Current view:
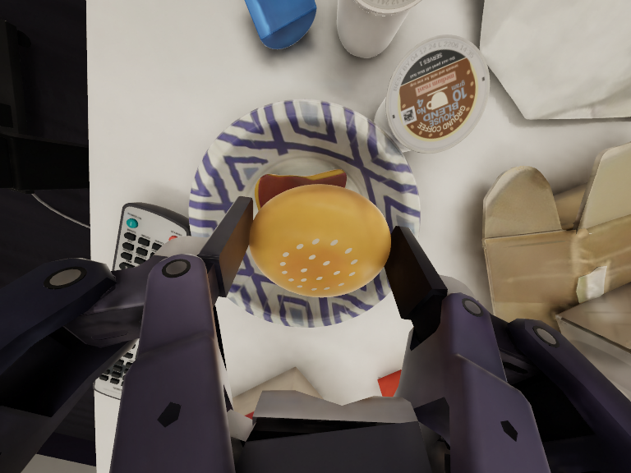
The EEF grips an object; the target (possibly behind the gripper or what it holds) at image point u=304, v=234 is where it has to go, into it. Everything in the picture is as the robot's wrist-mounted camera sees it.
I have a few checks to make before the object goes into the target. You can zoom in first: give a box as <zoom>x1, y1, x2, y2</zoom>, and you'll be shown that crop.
<zoom>180, 40, 560, 420</zoom>
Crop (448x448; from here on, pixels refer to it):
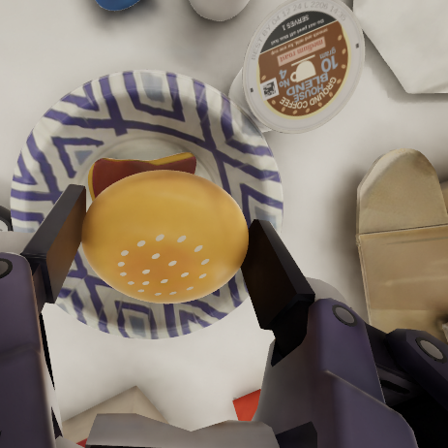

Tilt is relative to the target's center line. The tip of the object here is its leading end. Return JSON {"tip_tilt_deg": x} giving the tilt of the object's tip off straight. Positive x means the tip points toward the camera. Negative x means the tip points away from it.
{"tip_tilt_deg": 25.5}
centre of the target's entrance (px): (146,229)
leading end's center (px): (164,241)
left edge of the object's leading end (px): (85,235)
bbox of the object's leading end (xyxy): [85, 168, 243, 287]
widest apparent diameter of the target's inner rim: 246 px
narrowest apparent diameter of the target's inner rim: 239 px
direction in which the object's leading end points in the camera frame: [0.02, -0.67, 0.75]
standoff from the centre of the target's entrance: 20 mm
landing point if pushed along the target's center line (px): (163,229)
